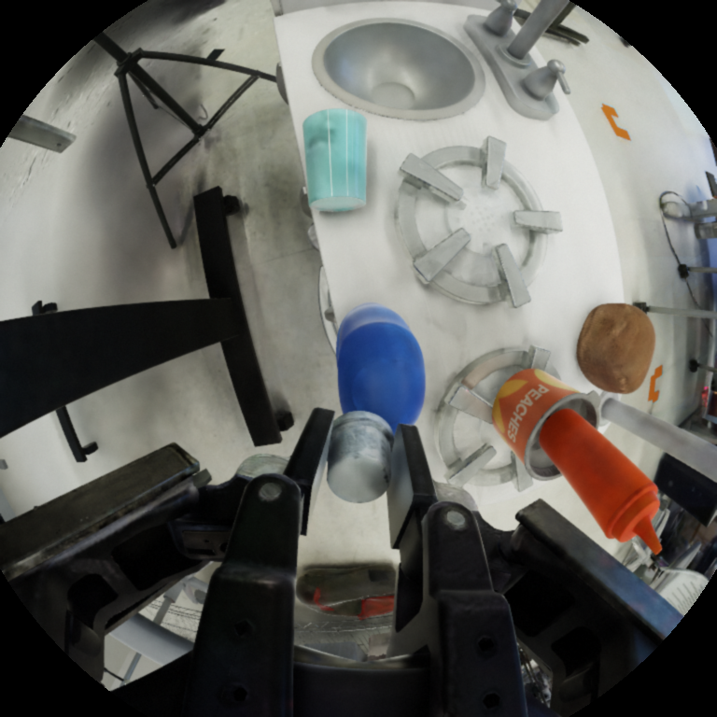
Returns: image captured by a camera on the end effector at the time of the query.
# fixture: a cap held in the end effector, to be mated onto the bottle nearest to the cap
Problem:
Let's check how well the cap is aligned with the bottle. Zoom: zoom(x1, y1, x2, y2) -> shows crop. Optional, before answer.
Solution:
zoom(280, 350, 430, 500)
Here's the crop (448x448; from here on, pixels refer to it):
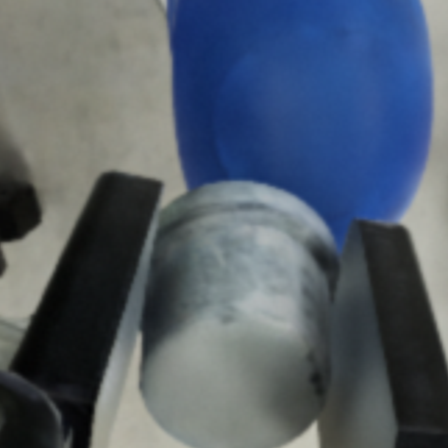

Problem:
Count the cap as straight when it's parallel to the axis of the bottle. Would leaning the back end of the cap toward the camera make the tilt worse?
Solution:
No

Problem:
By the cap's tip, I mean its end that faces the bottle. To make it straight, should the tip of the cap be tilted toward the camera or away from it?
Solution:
The tip should be tilted 2° away from the camera.

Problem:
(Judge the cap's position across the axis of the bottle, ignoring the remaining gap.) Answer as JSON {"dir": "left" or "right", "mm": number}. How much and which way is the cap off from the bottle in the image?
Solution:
{"dir": "left", "mm": 11.9}

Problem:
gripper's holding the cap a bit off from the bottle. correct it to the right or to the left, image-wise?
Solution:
to the right

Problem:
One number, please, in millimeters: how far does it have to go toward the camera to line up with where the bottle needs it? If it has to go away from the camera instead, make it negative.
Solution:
+8.3 mm

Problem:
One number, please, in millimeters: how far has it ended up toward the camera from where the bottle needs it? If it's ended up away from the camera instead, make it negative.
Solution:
-8.3 mm

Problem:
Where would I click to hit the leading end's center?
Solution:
[237, 271]

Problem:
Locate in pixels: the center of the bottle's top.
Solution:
[316, 168]

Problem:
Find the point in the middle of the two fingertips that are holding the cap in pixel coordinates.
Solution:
[243, 269]

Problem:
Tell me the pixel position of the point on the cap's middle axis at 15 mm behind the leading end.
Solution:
[235, 339]

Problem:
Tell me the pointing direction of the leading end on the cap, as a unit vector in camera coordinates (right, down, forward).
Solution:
[0.02, -0.23, 0.97]

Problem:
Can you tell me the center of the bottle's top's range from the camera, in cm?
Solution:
11.3 cm

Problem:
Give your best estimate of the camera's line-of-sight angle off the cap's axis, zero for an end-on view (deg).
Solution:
30

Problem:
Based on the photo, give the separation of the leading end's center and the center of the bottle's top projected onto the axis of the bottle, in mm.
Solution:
9.9

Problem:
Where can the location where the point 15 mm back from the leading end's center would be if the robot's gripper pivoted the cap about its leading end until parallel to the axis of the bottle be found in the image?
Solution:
[239, 335]

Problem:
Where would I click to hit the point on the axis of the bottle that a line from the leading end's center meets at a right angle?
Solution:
[325, 198]

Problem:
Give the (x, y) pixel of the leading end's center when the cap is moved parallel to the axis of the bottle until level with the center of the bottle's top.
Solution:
[236, 237]
